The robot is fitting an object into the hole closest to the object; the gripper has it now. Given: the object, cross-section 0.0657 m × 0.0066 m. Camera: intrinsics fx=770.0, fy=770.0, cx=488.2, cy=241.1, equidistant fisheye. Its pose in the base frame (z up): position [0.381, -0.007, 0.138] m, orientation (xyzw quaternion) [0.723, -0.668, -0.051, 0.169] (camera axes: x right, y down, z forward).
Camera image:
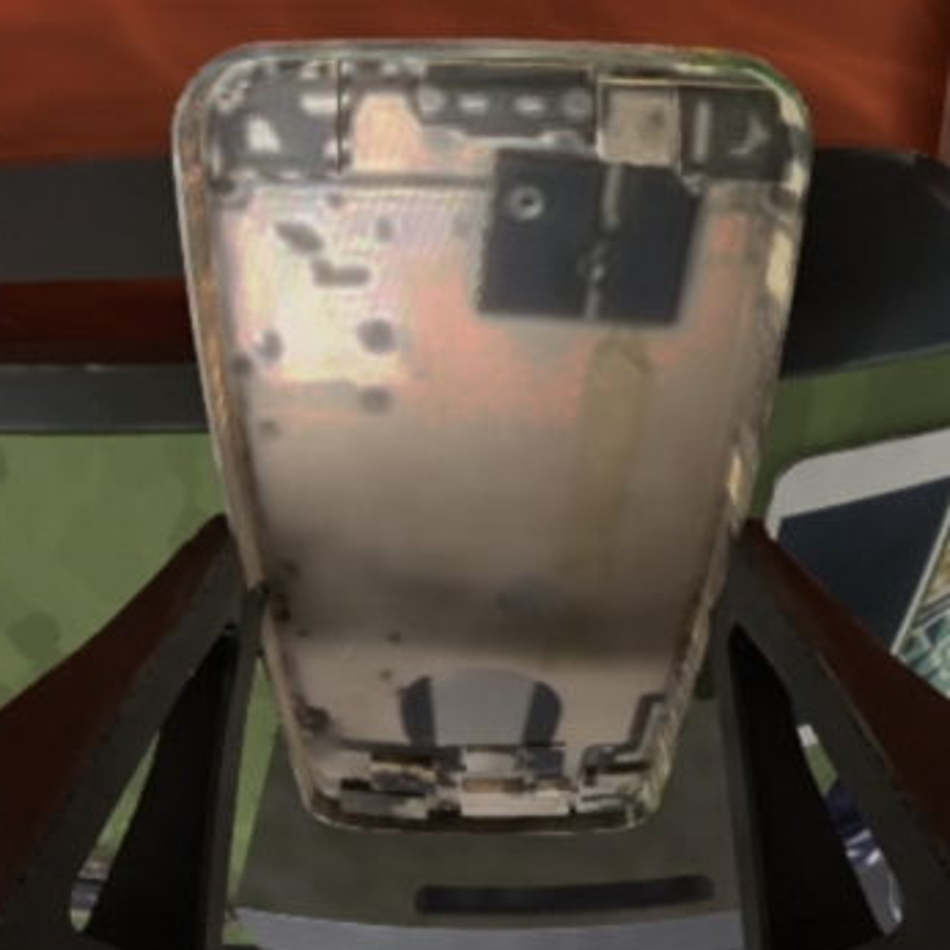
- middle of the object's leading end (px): (480, 823)
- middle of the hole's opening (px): (566, 899)
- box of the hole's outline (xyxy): [412, 872, 716, 912]
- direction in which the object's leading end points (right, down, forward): [-0.02, 0.94, 0.33]
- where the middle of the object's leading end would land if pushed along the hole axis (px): (480, 886)
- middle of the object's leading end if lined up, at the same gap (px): (580, 838)
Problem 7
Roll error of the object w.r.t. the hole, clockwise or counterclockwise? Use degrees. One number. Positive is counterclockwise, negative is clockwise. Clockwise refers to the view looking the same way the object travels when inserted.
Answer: 0
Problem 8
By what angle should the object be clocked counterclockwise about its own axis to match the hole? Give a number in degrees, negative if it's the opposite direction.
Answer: 0
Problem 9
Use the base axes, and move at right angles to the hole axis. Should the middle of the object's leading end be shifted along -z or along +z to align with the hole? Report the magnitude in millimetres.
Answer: 7 mm +z
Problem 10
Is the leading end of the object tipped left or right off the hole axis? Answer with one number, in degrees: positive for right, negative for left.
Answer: -1
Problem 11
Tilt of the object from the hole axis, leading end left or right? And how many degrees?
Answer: 1° left
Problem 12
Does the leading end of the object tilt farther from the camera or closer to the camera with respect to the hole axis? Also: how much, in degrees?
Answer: 1° farther
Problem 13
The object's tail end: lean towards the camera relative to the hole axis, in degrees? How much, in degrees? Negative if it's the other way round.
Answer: 1
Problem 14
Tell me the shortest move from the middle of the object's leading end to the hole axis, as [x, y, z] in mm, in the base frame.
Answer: [1.7, -18.0, 6.7]
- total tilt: 1°
